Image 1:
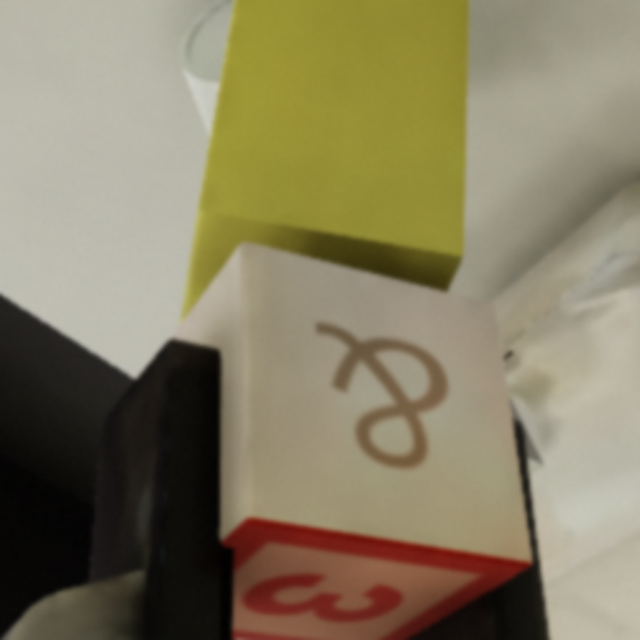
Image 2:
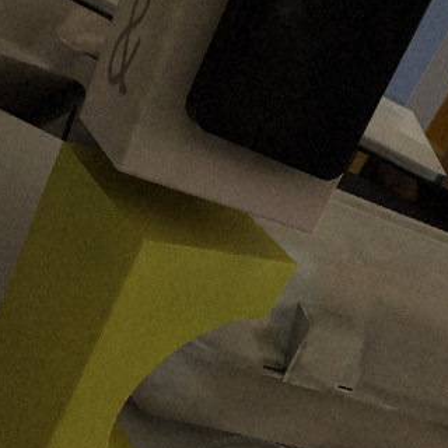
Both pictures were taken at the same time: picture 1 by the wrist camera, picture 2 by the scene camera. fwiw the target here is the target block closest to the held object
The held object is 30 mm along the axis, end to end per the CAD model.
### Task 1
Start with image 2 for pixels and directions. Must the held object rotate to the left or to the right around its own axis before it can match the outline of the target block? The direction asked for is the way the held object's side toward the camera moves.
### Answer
Right
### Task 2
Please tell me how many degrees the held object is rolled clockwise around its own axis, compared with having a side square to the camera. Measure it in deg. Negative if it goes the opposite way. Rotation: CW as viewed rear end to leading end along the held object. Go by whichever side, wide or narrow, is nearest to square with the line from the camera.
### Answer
-21
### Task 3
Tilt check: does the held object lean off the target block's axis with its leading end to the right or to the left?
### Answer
Right
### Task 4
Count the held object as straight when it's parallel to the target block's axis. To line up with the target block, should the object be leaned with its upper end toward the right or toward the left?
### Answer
Its upper end should be leaned toward the right.
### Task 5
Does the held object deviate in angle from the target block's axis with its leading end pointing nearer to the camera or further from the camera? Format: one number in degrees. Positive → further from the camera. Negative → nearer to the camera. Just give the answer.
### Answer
-7
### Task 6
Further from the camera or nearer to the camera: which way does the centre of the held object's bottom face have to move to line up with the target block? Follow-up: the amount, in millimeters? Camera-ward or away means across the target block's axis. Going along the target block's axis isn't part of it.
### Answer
0 mm
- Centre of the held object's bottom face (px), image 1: x=310, y=342
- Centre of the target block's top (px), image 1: x=309, y=310
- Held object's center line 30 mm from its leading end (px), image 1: x=323, y=598
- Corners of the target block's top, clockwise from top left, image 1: x=195, y=208, x=467, y=256, x=403, y=395, x=172, y=357
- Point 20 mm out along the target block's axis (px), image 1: x=292, y=464
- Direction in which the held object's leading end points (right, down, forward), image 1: [-0.03, -0.85, 0.52]
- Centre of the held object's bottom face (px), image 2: x=189, y=173
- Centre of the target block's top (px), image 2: x=180, y=201
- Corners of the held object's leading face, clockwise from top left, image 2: x=77, y=118, x=242, y=175, x=315, y=236, x=114, y=171
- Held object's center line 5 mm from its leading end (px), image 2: x=202, y=142
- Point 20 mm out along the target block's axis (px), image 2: x=239, y=77
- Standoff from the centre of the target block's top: 4 mm
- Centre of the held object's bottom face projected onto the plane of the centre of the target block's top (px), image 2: x=177, y=199
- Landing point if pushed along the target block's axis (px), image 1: x=313, y=309
